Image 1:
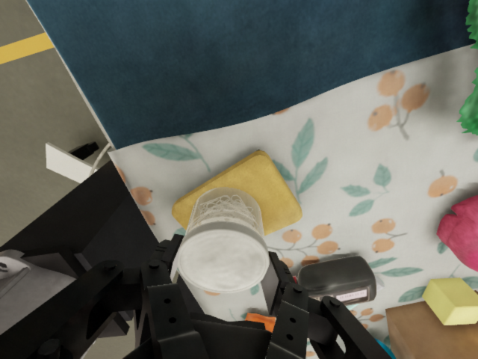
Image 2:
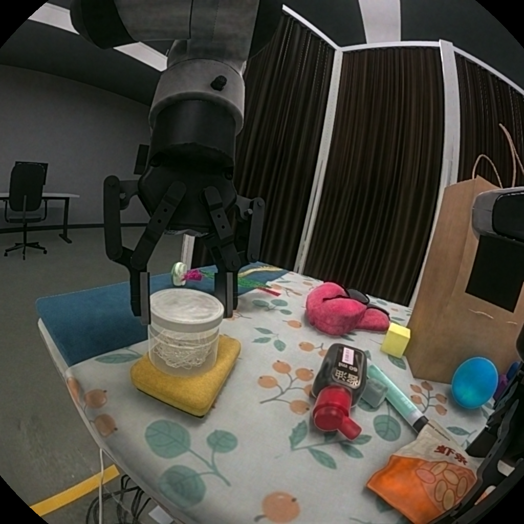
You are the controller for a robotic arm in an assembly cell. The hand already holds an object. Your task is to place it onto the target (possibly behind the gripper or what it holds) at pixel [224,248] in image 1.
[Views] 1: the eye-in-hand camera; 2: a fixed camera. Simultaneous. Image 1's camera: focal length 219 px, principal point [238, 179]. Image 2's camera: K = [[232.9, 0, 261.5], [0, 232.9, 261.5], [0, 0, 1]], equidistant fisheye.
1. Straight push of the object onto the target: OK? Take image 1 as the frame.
Yes. It's lined up and straight, so slide it straight on.
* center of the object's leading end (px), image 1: [223, 255]
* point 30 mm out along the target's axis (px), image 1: [221, 286]
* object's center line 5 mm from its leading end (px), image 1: [223, 261]
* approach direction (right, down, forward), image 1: [0.00, -0.49, 0.87]
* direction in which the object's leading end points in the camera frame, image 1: [0.01, -0.49, 0.87]
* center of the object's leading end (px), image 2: [184, 312]
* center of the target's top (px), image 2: [184, 319]
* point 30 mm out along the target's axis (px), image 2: [187, 285]
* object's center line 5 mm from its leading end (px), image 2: [185, 306]
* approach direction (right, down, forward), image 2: [-0.19, 0.96, 0.22]
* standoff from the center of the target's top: 0.007 m
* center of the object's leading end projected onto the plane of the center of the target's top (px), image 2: [184, 319]
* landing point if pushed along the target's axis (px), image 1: [224, 248]
